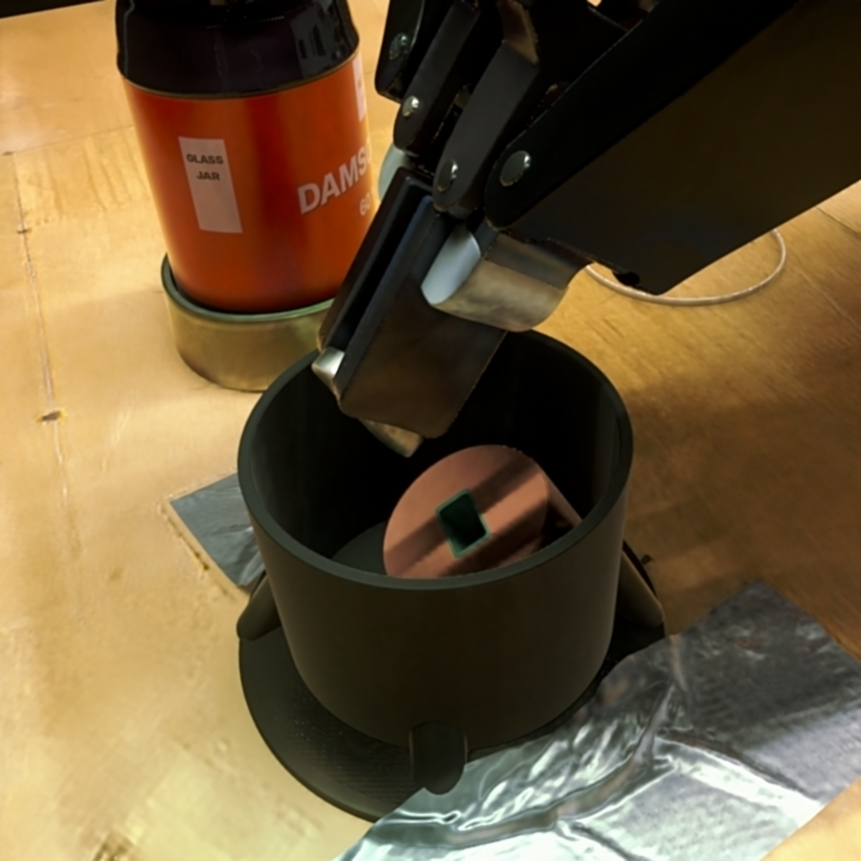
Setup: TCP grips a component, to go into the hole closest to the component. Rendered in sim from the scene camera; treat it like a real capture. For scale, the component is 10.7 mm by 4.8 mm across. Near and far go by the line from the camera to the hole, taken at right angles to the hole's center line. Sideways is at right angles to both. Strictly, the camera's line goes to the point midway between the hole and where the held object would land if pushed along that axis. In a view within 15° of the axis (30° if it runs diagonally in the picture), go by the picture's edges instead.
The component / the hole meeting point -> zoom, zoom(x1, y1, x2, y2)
zoom(320, 340, 620, 640)
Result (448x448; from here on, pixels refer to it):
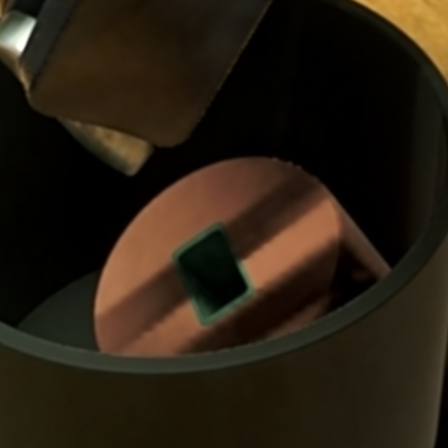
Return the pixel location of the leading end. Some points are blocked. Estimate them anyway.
(129, 156)
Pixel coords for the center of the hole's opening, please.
(211, 272)
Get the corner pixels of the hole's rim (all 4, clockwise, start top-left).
(175, 256), (219, 226), (250, 290), (203, 320)
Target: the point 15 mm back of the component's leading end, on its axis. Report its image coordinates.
(63, 85)
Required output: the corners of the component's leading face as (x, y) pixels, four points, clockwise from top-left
(120, 131), (162, 153), (138, 182), (97, 159)
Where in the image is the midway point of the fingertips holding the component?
(82, 76)
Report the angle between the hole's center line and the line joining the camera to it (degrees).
44.1
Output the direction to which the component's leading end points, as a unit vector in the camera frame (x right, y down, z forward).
[0.50, 0.58, 0.64]
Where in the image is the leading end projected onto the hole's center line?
(85, 141)
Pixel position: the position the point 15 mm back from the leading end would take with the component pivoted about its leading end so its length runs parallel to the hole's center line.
(63, 86)
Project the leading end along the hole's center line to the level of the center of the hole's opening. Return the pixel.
(254, 290)
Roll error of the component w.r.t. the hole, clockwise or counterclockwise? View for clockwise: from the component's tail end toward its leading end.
Counterclockwise
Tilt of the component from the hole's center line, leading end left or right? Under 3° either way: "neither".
neither
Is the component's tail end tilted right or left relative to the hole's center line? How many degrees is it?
0.5° right
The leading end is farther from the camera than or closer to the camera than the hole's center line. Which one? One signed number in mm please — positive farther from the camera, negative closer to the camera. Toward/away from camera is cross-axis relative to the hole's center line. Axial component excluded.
-8.4
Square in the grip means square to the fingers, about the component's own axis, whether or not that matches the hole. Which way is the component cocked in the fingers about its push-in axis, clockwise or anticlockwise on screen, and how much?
anticlockwise, 23.9°
